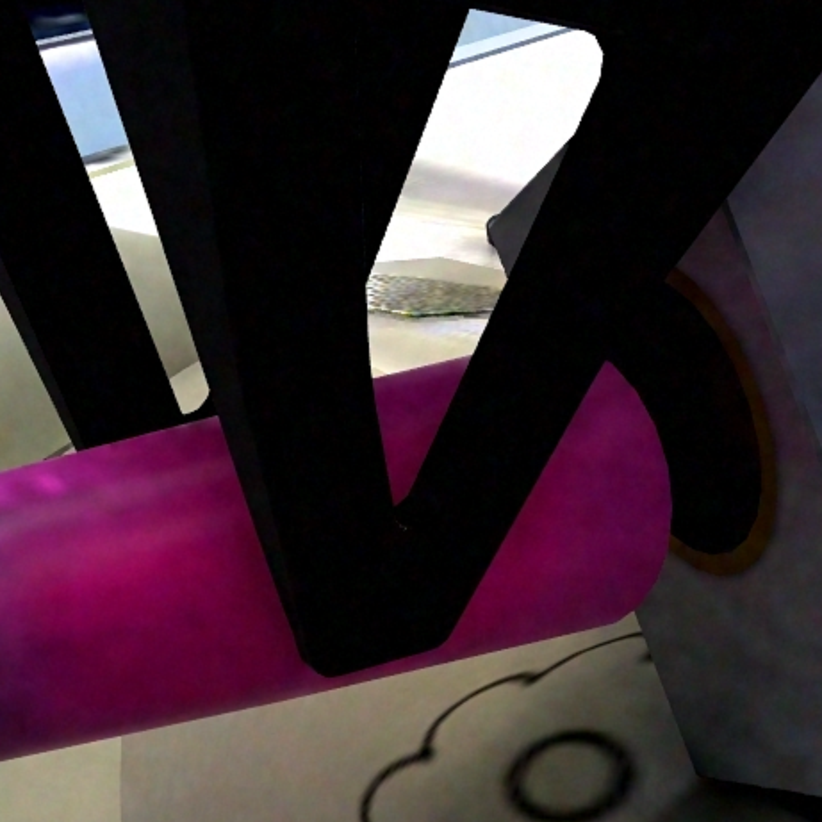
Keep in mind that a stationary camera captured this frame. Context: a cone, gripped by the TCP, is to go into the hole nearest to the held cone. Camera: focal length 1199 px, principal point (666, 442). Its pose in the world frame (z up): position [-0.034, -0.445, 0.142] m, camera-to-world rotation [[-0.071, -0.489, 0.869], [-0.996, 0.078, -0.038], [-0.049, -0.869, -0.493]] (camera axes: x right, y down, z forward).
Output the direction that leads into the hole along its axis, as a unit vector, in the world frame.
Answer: [0.50, -0.86, 0.00]
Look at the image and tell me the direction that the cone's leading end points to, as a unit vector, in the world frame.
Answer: [0.67, -0.69, -0.27]
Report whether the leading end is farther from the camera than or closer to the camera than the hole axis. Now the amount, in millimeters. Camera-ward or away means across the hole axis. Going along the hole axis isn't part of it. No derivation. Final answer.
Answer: 0 mm
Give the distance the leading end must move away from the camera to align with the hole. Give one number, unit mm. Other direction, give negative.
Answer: 0
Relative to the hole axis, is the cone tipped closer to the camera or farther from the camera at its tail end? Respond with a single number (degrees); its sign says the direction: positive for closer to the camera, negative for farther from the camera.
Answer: +20
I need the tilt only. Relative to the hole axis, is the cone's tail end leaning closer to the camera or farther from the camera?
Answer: closer
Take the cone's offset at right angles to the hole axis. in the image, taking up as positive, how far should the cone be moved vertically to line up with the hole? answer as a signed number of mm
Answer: +3 mm
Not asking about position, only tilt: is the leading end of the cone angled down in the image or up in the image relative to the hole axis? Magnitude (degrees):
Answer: down, 6°
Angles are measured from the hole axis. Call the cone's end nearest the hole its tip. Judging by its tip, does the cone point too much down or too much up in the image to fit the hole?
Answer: down
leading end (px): (560, 485)
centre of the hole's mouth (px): (670, 417)
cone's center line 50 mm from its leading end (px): (174, 576)
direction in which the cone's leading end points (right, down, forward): [0.66, -0.14, 0.74]
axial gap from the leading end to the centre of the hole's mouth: 18 mm
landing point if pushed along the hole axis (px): (679, 440)
